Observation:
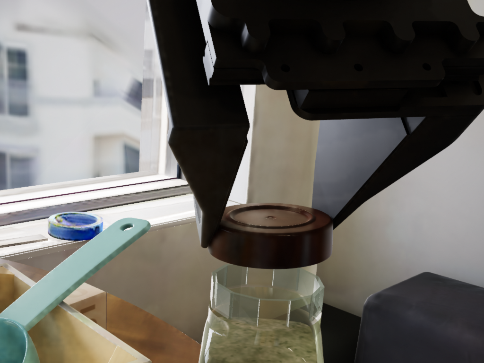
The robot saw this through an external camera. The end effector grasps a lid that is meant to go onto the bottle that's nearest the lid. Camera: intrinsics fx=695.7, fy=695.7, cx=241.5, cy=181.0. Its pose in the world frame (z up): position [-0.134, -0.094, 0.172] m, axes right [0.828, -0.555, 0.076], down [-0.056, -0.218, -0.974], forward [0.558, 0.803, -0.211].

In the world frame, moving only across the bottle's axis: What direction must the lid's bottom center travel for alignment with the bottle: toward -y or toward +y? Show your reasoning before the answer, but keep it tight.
Move to the right ≈ 0.2 mm, along [0.79, -0.61, 0.00]
Move away from the viewer ≈ -13.6 mm, along [0.61, 0.79, 0.00]
y: 0.2 × -0.61 + -13.6 × 0.79 = -10.9 mm
=> -y

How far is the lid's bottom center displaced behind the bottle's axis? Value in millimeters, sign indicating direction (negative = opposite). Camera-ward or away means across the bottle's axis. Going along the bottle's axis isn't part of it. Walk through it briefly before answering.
Bottom at [269, 249], bottle at [267, 279]
Gap along the axis ≈ 6.6 mm
Pushed straight on, it lands at [268, 266]
Its miss has a component of 13.0 px away from the viewer
Scale that way ≈ 0.95 px/mm
Offset = 13.0 / 0.95 = 13.7 mm
=> +13.7

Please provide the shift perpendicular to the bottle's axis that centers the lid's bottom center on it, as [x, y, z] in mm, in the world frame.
[-8.1, -10.9, 0.0]

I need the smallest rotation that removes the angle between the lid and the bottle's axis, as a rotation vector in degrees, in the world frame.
[2, 3, 0]

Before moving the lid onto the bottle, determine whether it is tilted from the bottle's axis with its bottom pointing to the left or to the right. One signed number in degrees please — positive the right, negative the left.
+4

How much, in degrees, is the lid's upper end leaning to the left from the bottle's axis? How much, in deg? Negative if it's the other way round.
+4

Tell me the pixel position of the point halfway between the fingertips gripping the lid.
[259, 227]

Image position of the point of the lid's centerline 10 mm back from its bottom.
[270, 222]

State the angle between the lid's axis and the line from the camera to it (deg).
73°

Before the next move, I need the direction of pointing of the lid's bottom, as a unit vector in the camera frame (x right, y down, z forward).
[-0.01, 0.98, 0.21]

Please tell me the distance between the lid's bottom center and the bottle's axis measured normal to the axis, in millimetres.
13.6 mm
